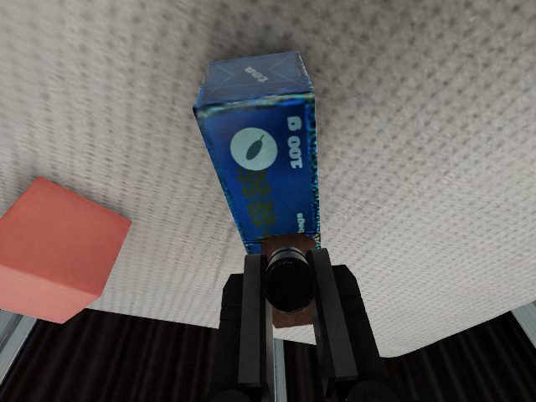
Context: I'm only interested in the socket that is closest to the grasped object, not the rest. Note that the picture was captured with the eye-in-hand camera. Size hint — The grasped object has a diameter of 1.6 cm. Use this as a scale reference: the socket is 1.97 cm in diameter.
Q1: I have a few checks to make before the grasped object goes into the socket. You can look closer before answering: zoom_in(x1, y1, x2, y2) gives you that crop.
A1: zoom_in(190, 180, 360, 350)
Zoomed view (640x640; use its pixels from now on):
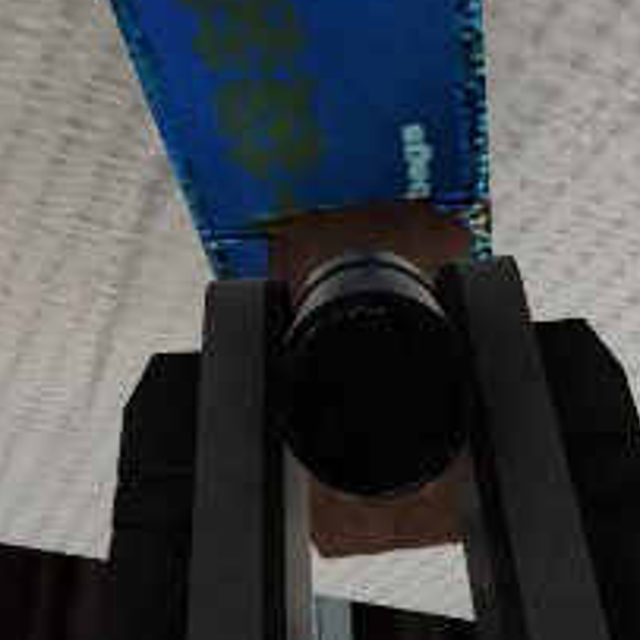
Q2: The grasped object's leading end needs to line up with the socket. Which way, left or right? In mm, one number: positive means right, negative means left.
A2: 0.4
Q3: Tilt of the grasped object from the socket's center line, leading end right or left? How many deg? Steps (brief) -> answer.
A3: Leading end at [368, 321]
30 mm back along its center line: [372, 363]
If it were straight, that would be at [358, 306]
The difference has a component of 12.1 px right
At about 12.2 px/mm, that's 12.1 / 12.2 = 1.0 mm
Its tail end leans asin(1.0 / 30) = 2° that way, so its leading end points left
Final answer: 2 degrees left
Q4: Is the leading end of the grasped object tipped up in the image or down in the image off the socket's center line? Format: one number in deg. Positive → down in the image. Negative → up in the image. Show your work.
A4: Leading end at [368, 321]
30 mm back along its center line: [372, 363]
If it were straight, that would be at [358, 306]
The difference has a component of 56.5 px down in the image
At about 12.53 px/mm, that's 56.5 / 12.53 = 4.5 mm
Its tail end leans asin(4.5 / 30) = 9° that way, so its leading end points up in the image
Final answer: -9
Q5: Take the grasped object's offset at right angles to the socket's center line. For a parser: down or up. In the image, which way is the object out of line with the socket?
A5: up
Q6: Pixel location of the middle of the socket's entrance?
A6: [377, 419]
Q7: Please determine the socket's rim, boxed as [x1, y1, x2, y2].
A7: [295, 335, 459, 507]
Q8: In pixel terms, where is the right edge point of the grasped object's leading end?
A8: [441, 321]
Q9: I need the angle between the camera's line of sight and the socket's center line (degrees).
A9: 3
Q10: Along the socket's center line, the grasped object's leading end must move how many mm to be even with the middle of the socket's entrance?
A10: Can't tell exactly when looking along the axis: roughly 11 to 26 mm. A look from the side would help.
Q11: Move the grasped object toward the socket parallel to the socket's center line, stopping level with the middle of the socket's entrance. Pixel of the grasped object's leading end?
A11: [371, 326]
